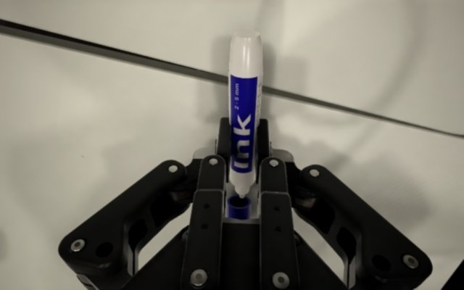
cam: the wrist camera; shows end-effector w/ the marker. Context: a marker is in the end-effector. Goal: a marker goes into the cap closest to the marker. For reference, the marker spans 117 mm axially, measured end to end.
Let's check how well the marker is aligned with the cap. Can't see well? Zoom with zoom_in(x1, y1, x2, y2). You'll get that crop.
zoom_in(180, 140, 280, 240)
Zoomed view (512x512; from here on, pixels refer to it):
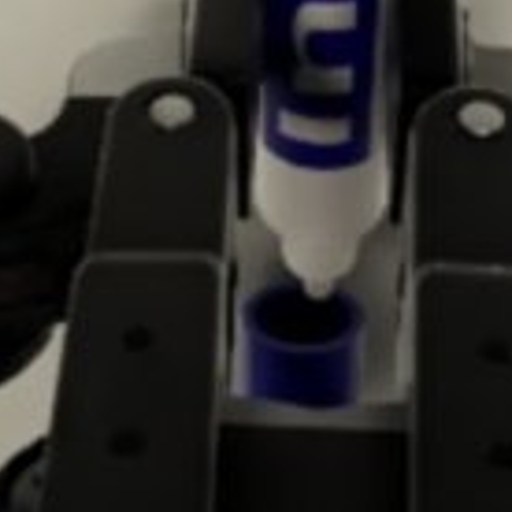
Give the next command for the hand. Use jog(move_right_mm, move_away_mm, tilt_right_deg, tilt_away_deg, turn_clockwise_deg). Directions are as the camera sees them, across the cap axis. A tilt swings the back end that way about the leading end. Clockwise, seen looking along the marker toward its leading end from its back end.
jog(-2.0, 2.5, 0, 16, 0)
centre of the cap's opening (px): (303, 315)
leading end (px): (318, 287)
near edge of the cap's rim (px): (302, 345)
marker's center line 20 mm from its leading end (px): (321, 191)
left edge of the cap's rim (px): (253, 313)
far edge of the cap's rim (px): (304, 287)
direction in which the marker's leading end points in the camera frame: [0.00, 0.78, 0.63]
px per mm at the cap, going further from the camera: 3.9
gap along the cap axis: 7 mm
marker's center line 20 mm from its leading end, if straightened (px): (322, 167)
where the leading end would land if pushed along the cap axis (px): (316, 326)
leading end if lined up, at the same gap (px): (304, 277)
